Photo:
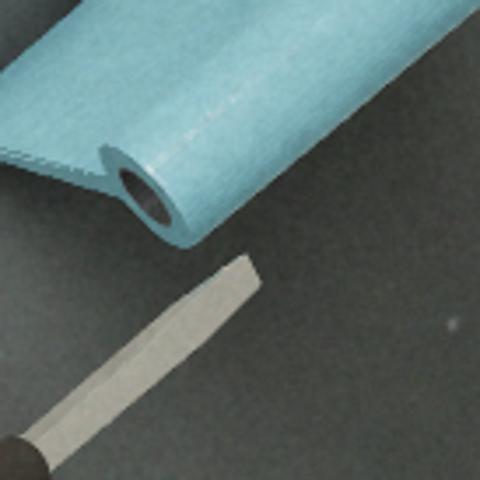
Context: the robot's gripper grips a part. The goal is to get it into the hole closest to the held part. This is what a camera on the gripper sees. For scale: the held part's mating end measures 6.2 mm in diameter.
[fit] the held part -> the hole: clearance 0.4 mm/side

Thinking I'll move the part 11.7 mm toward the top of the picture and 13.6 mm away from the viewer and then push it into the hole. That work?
No. Tilt the part's back end 17° away from the viewer, pivoting on its leading end. Then make that move, and slide it straight in.
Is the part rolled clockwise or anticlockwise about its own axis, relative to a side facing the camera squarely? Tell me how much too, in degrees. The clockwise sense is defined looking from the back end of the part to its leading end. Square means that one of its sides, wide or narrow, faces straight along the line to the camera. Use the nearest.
26° clockwise
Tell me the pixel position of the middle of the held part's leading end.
x=252, y=268
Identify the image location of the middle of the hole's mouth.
x=144, y=197
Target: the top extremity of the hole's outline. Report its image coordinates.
x=121, y=170
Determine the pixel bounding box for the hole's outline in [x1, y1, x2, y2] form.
[120, 169, 169, 224]
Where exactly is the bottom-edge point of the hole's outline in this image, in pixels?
x=168, y=223
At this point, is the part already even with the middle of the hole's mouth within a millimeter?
yes
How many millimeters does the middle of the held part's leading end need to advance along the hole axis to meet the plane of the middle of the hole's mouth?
0.8 mm
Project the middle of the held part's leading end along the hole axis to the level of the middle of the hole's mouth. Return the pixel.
x=259, y=263
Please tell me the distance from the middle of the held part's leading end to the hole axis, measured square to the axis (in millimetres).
17.9
